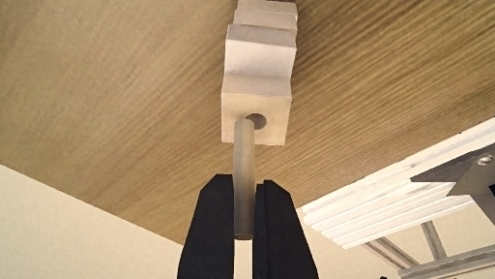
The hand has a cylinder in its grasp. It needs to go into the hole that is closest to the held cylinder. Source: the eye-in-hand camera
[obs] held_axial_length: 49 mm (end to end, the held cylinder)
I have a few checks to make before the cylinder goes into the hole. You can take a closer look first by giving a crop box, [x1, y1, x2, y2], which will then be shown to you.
[170, 90, 270, 190]
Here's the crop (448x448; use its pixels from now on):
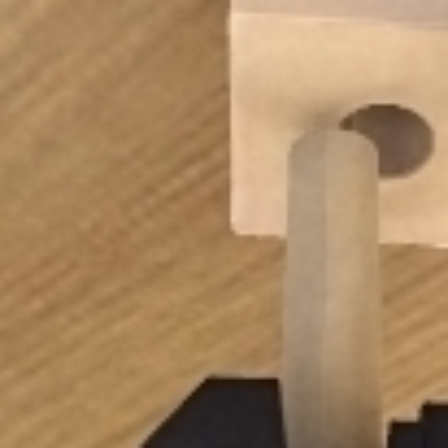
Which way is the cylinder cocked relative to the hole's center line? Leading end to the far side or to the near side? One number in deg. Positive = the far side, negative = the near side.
-12.9
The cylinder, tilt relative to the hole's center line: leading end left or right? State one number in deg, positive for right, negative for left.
-2.2
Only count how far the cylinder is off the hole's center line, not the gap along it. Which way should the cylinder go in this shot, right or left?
It should go right.
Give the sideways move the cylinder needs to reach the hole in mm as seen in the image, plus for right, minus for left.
+5 mm
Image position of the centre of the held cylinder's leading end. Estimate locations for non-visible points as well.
[333, 154]
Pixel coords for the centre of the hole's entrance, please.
[384, 143]
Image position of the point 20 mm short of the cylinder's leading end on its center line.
[332, 337]
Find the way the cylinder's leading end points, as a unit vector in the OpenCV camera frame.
[0.00, -0.85, 0.53]
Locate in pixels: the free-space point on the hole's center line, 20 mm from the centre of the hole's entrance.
[380, 293]
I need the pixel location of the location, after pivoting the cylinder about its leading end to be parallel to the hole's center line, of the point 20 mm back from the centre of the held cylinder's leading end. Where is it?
[323, 308]
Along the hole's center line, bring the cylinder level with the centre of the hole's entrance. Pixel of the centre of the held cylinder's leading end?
[334, 138]
